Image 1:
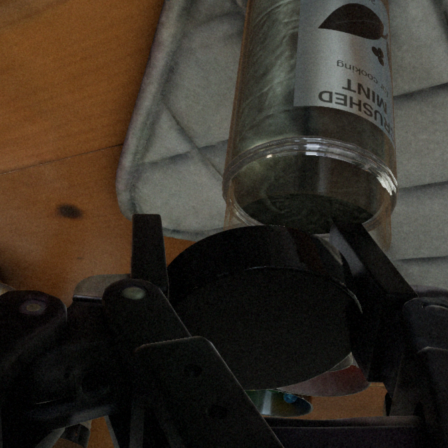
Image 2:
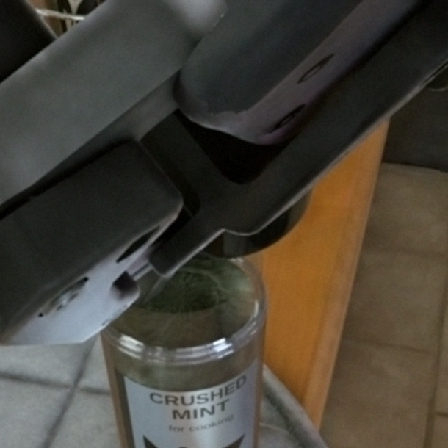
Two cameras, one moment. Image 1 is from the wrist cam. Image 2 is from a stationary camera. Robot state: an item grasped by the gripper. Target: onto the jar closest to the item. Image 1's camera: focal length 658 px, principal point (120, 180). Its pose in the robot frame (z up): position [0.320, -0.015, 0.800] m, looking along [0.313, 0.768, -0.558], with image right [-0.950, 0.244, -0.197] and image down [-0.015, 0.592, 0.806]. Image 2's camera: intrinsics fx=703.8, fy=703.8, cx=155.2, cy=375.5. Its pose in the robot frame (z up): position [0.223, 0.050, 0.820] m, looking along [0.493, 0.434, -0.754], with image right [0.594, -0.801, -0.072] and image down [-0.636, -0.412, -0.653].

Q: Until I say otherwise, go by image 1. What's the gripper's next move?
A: Tilt the item's tail end 12 degrees left and 13 degrees to the far side, pivoting on its leading end. Shift the item 11.1 mm right and 2.1 mm to the far side. Then push it straight on.
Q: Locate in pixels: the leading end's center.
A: (253, 292)
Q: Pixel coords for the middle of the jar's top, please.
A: (304, 237)
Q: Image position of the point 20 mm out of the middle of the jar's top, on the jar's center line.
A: (300, 311)
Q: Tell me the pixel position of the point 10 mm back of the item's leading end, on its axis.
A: (259, 327)
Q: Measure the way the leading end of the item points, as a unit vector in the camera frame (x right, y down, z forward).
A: [0.02, -0.65, 0.76]
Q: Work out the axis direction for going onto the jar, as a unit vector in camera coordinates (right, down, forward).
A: [0.20, -0.81, 0.56]
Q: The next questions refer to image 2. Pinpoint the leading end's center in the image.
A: (213, 176)
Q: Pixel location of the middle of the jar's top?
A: (178, 258)
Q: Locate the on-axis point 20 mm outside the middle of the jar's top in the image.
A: (174, 187)
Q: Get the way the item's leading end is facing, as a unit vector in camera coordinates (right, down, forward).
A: [0.04, 0.39, 0.92]
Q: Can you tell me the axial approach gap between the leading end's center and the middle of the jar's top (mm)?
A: 17.5
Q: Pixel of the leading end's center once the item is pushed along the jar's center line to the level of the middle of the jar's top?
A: (214, 238)
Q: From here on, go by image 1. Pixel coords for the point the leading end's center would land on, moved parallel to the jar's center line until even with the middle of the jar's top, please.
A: (259, 229)
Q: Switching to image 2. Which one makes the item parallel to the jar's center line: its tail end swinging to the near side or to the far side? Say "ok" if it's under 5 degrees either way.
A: far side
